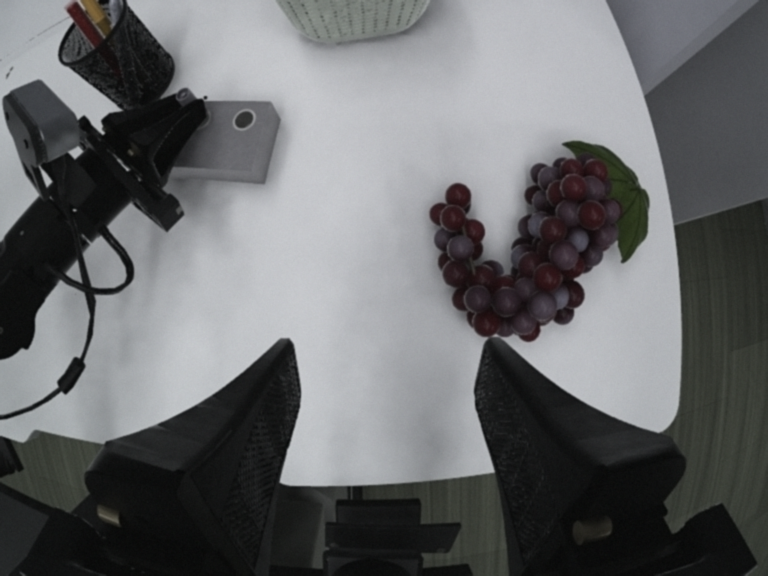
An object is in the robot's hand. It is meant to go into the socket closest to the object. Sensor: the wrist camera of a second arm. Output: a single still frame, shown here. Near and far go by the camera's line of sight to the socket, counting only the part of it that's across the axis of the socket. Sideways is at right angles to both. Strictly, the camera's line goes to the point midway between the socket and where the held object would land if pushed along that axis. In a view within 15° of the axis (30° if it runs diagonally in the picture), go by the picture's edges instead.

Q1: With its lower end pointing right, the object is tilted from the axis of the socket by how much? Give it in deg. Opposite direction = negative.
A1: -2
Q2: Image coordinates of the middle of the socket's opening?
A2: [200, 119]
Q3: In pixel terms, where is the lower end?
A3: [200, 114]
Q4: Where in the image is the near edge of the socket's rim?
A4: [205, 124]
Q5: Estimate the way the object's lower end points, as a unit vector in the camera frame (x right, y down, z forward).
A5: [-0.03, 0.06, 1.00]
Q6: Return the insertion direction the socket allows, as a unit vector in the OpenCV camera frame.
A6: [-0.01, 0.05, 1.00]
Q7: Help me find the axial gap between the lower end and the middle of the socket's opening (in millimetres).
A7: 5.0 mm
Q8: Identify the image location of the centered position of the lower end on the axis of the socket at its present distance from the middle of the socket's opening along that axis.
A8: [198, 116]
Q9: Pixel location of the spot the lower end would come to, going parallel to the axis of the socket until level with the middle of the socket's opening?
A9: [202, 117]
